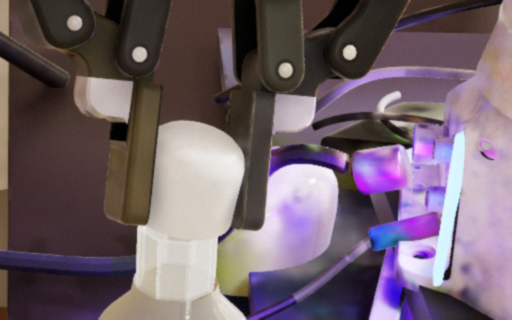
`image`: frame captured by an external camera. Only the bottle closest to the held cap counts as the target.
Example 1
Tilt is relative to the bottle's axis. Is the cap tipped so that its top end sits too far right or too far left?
right

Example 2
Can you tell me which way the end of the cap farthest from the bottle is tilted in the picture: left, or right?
Right

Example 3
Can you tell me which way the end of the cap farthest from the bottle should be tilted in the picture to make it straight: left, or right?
Left

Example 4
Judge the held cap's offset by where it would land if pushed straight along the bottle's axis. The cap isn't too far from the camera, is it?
No, it isn't.

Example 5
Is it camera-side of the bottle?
Yes.

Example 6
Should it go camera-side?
No.

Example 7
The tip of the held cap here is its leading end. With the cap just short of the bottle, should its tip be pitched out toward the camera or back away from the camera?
Out toward the camera
